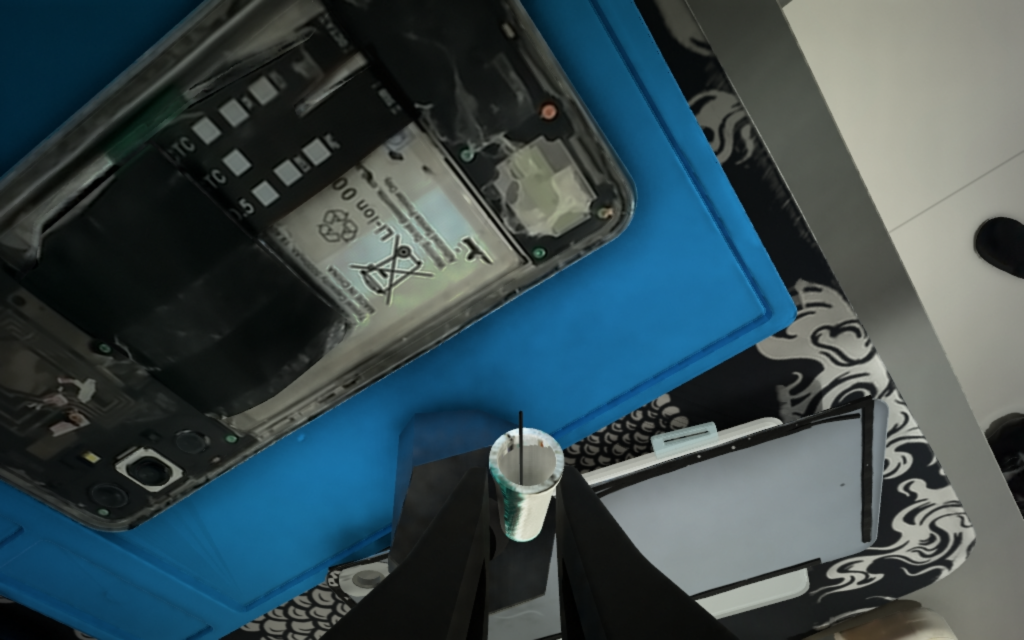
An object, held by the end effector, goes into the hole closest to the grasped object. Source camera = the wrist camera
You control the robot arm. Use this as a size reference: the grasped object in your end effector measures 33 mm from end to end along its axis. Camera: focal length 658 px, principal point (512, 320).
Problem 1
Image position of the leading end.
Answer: (521, 523)
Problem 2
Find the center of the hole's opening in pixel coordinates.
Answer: (478, 528)
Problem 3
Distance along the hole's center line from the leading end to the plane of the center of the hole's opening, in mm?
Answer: Hard to tell when looking along the axis: probably 4 to 18 mm. A look from the side would settle it.
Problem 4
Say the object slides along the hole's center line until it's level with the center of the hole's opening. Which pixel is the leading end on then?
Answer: (514, 530)
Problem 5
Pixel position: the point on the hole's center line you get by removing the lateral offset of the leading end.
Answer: (482, 521)
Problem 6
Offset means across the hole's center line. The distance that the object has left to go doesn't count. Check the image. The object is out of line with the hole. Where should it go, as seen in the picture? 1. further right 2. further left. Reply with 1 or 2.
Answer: 2
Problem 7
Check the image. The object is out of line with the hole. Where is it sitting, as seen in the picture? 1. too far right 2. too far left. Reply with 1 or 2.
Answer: 1
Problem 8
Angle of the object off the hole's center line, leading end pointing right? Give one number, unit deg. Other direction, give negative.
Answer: 8
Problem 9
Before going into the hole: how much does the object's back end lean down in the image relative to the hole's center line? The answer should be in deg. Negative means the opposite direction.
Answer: -16
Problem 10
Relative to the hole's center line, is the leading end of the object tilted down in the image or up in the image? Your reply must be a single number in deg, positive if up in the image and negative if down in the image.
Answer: -16
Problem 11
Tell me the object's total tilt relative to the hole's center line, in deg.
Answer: 18
